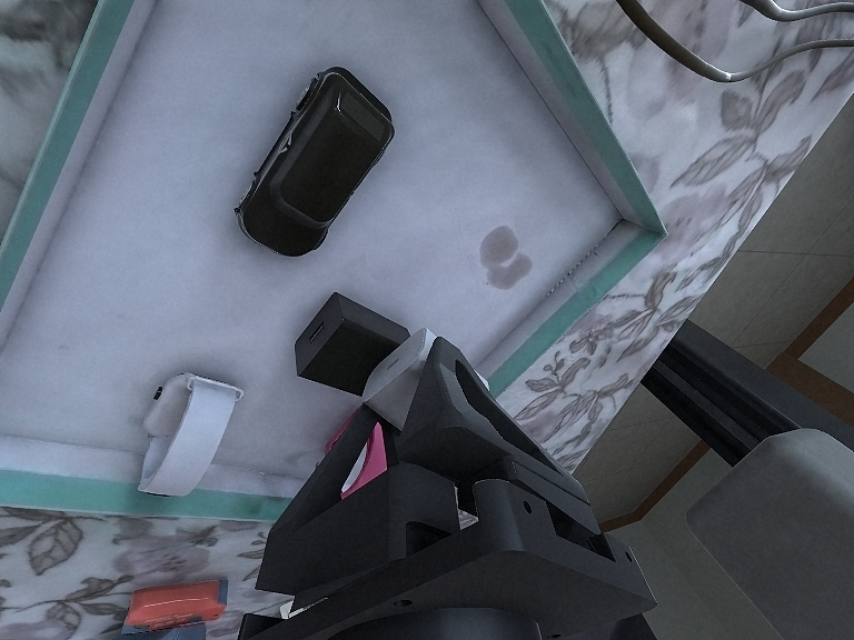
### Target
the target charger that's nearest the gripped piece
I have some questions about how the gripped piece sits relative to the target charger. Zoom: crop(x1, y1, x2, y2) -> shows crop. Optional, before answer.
crop(240, 190, 560, 510)
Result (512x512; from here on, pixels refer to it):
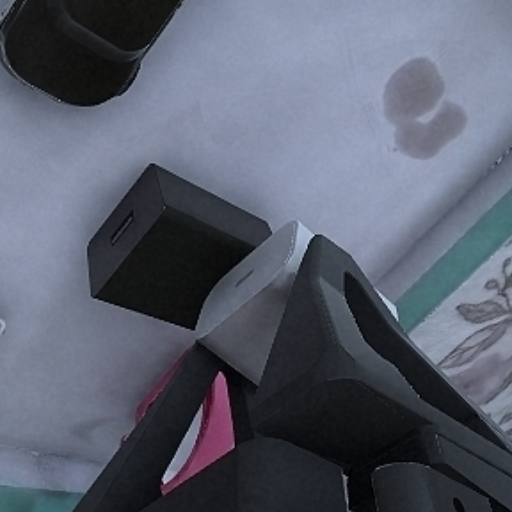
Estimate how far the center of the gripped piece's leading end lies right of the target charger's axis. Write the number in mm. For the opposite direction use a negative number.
30.9
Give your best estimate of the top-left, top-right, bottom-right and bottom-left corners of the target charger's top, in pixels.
(164, 209), (287, 268), (218, 341), (91, 299)
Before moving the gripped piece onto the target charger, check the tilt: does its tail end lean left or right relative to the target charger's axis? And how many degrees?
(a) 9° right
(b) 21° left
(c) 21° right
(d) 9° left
b
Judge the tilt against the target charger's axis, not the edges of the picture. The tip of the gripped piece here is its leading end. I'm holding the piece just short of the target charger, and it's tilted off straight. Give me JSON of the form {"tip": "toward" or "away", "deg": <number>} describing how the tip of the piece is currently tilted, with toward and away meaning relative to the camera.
{"tip": "away", "deg": 14}
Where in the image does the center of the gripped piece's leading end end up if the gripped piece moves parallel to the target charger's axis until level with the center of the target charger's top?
(284, 257)
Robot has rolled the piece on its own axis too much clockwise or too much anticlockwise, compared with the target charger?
clockwise
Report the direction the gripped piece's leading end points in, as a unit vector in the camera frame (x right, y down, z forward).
[0.07, -0.48, 0.87]
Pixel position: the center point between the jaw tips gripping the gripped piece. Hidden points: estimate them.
(277, 288)
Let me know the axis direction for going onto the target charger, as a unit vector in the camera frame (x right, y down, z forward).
[-0.33, -0.57, 0.75]
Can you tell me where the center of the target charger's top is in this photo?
(194, 282)
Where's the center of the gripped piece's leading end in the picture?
(300, 291)
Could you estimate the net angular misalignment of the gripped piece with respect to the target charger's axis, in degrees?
25
